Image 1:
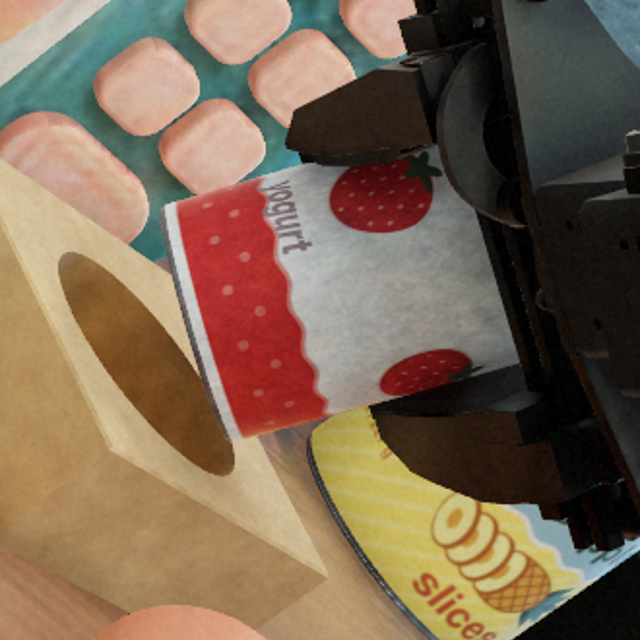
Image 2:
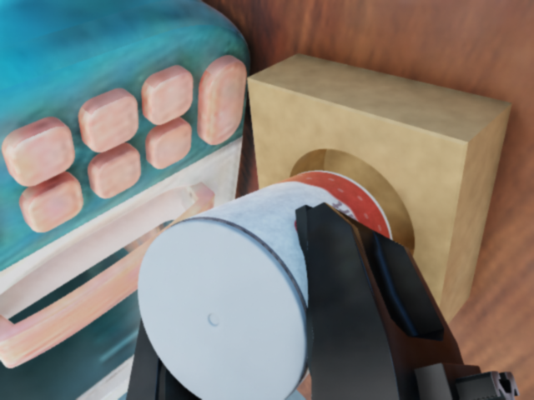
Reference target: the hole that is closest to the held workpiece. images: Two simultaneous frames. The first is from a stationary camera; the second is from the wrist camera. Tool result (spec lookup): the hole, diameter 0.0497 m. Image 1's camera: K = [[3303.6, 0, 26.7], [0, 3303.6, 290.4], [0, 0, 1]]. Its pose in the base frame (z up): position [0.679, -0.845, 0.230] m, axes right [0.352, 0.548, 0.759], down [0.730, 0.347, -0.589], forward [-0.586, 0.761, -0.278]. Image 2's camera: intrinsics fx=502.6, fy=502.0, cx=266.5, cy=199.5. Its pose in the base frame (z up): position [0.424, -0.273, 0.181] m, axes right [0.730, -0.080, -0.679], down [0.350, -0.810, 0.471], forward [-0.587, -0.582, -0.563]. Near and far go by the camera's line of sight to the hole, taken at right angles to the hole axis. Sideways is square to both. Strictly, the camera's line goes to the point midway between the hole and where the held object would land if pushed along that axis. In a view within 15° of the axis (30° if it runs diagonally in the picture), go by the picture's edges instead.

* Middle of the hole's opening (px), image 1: (147, 362)

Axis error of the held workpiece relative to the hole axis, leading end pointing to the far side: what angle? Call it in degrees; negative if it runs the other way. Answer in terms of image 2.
23
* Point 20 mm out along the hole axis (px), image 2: (307, 250)

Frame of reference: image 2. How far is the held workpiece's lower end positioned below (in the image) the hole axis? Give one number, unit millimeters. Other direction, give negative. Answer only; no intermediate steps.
0.7
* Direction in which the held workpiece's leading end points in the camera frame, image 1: [-0.95, 0.27, 0.12]
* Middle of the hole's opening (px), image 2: (345, 218)
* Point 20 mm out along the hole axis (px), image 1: (233, 297)
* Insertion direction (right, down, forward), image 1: [-0.76, 0.59, 0.28]
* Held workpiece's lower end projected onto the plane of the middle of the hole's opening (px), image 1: (145, 361)
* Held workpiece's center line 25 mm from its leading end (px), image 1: (328, 286)
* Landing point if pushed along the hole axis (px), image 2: (346, 220)
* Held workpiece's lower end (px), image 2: (325, 238)
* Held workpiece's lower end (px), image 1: (193, 324)

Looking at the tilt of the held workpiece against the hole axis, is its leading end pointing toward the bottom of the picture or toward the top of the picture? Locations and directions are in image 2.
Down
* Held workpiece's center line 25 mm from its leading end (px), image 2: (288, 265)

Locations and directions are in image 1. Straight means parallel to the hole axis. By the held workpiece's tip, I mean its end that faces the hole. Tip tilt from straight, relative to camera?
10° toward the camera.

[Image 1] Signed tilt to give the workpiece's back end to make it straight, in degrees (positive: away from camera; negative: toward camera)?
-10°
